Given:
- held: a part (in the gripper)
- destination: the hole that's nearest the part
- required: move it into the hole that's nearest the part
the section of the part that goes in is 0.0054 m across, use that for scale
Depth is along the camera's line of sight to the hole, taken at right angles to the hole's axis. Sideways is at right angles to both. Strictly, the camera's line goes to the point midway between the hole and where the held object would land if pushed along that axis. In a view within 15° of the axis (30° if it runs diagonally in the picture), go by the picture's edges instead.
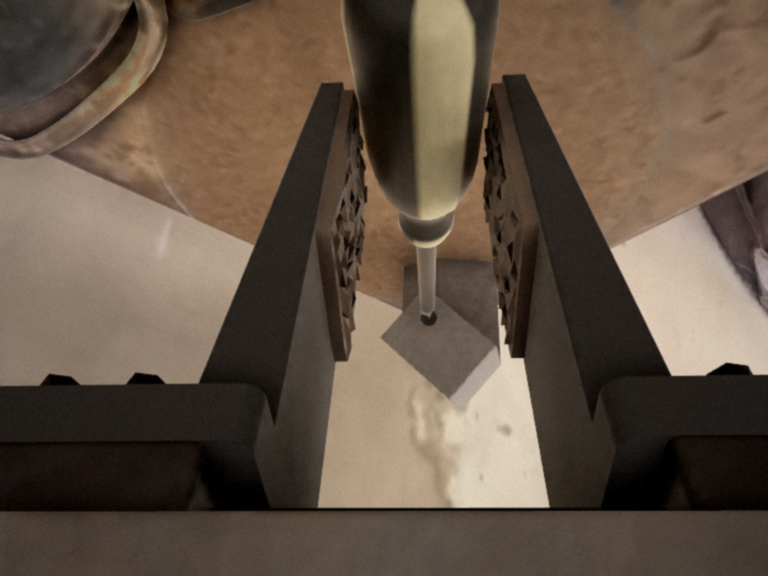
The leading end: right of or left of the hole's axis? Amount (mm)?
right, 0.2 mm

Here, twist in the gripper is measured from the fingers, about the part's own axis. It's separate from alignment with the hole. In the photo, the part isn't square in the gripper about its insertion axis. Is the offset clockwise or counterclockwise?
Clockwise

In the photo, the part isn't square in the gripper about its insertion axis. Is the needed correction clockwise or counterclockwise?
Counterclockwise
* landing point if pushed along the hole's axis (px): (429,318)

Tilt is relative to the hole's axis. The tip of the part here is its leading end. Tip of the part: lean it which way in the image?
Right

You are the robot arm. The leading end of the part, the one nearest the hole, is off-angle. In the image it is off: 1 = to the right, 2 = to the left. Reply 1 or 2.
2
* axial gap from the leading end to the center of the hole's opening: 6.8 mm
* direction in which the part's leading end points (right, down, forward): [0.07, 0.27, 0.96]
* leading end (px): (427,314)

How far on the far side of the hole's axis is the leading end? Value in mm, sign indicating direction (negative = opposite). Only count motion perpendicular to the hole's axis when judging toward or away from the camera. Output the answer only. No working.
-0.5
